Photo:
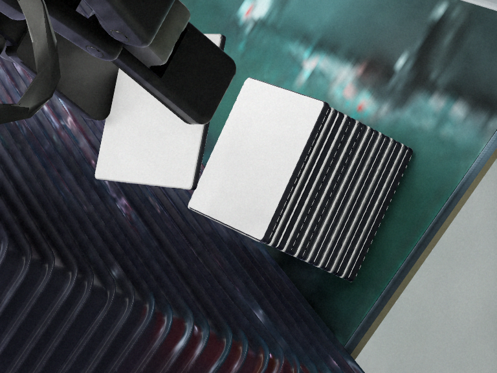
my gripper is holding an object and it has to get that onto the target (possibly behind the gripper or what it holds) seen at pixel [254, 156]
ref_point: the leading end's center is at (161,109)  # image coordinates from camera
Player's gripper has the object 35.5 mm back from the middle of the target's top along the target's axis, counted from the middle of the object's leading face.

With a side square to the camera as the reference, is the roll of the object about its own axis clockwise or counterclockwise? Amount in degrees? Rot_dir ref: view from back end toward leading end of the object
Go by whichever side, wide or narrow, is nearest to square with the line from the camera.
Counterclockwise, 7 degrees
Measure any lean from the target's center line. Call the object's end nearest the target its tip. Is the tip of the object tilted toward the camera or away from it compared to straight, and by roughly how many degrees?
Away from the camera, 9°
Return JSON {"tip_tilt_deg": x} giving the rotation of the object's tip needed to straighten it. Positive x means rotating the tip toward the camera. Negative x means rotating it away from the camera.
{"tip_tilt_deg": 9}
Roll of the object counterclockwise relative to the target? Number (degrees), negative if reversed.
+10
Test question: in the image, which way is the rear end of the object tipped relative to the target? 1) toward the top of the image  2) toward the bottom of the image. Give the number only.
2
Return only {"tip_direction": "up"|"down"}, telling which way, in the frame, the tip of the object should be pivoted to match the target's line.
{"tip_direction": "down"}
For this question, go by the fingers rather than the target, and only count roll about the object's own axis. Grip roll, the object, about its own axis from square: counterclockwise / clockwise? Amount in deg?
0 degrees
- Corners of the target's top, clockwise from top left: (247,75), (326,100), (261,242), (186,207)
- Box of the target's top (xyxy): [186, 75, 326, 242]
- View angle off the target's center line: 59 degrees
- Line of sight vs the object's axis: 53 degrees
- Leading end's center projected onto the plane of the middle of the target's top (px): (254,155)
